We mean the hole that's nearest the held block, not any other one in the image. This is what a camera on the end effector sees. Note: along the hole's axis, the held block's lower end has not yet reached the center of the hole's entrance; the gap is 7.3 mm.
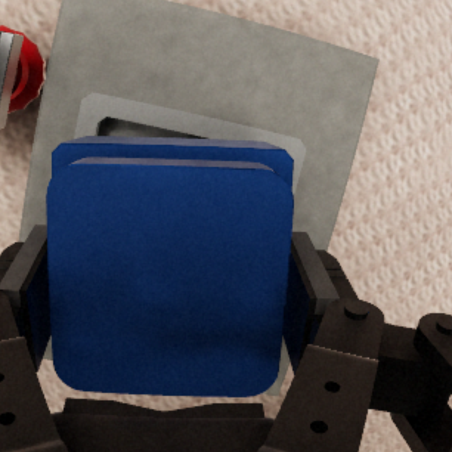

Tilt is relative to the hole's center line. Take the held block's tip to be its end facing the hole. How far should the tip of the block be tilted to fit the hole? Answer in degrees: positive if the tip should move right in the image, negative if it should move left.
-3°
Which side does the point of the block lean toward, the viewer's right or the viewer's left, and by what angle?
The viewer's right, 3°
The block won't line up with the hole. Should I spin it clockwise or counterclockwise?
Spin it 11° clockwise.
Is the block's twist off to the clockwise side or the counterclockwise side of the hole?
counterclockwise
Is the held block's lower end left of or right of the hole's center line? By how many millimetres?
Left, 0.4 mm
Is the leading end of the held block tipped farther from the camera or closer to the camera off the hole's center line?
Farther
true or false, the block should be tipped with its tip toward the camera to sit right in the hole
true
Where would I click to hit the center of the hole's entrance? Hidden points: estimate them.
[172, 229]
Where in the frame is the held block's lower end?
[172, 234]
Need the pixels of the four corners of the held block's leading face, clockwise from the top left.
[79, 135], [270, 141], [258, 326], [81, 320]
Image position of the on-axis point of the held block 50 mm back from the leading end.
[167, 286]
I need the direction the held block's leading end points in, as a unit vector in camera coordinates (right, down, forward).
[0.00, -0.20, 0.98]
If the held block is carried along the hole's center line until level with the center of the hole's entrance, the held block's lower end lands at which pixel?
[171, 228]
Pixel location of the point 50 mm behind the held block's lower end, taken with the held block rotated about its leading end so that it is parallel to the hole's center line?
[182, 301]
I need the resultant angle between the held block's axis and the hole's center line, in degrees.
6 degrees
